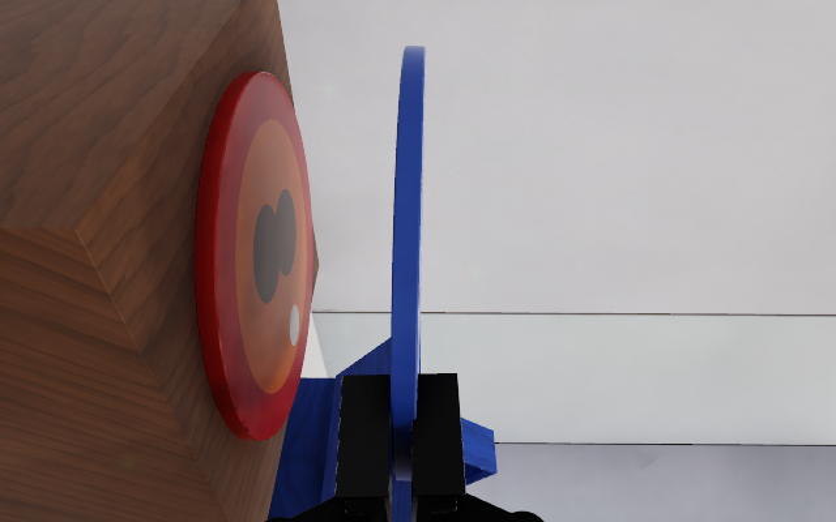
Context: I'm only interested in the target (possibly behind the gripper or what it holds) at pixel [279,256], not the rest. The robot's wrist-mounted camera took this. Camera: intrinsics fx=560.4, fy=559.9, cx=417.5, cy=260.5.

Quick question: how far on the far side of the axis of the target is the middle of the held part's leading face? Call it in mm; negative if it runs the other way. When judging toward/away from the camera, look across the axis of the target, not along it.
-19.8

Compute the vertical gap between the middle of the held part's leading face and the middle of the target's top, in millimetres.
33.1 mm

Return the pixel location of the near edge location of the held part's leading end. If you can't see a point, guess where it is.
(391, 264)

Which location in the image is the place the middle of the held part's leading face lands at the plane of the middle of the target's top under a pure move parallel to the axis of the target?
(257, 261)

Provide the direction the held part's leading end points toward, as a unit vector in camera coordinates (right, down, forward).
[-1.00, -0.02, 0.01]

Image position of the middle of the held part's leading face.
(403, 262)
